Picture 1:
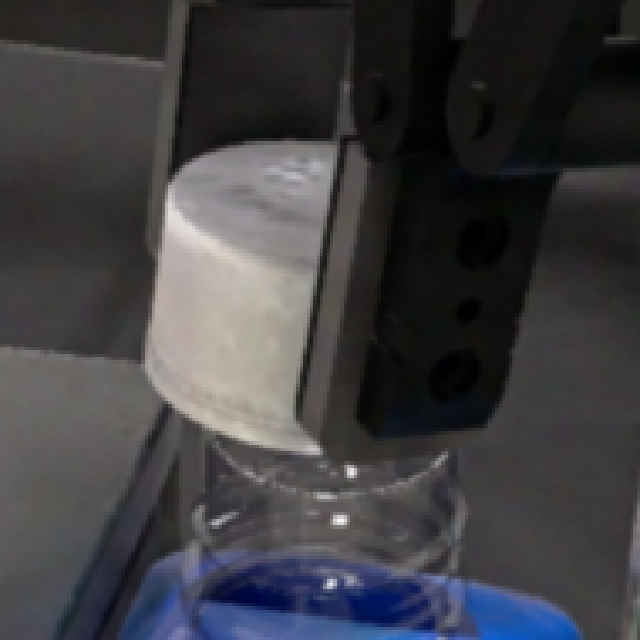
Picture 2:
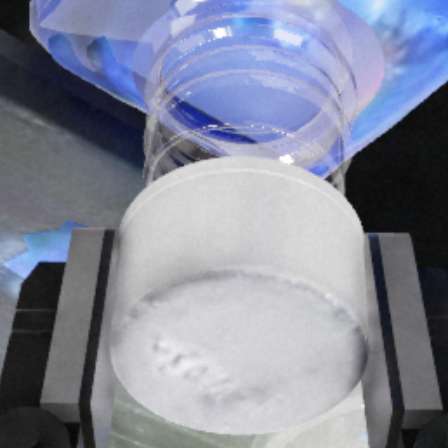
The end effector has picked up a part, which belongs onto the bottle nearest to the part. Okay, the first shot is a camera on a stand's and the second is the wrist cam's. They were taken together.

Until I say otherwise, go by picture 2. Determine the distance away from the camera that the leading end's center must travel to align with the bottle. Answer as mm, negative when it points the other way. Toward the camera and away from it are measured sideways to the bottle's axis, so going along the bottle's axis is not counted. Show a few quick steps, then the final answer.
Picture 2: leading end at (240, 250), bottle at (242, 195)
Picture 1: leading end at (306, 372), bottle at (332, 425)
Let g be the gap along the axis, d the offset away from picture 2's camera, and s the offset to the right in picture 2
s ≈ 0.2 mm
In picture 2 it looks 9.1 mm out along the axis: 0.74 g + 0.68 d = 9.1
In picture 1 it looks 6.6 mm out along the axis: 0.86 g - 0.23 d - 0.47 s = 6.6
Solving: g = 8.8 mm, d = 3.8 mm
=> -3.8
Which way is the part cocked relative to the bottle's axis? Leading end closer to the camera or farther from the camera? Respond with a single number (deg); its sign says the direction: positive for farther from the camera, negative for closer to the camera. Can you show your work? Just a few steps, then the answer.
If it were straight, the part would be seen about 50° from end-on
It's seen about 44° from end-on
Its rear end leans 50 - 44 = 6° closer to the camera, so its leading end points farther from the camera
=> 6
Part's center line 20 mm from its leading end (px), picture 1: (325, 226)
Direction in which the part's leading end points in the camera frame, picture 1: [-0.10, 0.86, 0.50]
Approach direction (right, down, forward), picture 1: [0.01, 0.85, 0.52]
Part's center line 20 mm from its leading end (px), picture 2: (238, 343)
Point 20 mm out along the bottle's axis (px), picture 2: (237, 290)
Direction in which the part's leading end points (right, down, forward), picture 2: [0.02, -0.69, 0.72]
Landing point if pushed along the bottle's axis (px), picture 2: (242, 210)
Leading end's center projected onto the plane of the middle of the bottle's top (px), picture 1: (305, 432)
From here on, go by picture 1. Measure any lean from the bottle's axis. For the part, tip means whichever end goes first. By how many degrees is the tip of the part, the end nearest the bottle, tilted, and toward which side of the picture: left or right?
6° to the left
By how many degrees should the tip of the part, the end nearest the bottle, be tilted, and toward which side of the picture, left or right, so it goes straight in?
6° to the right
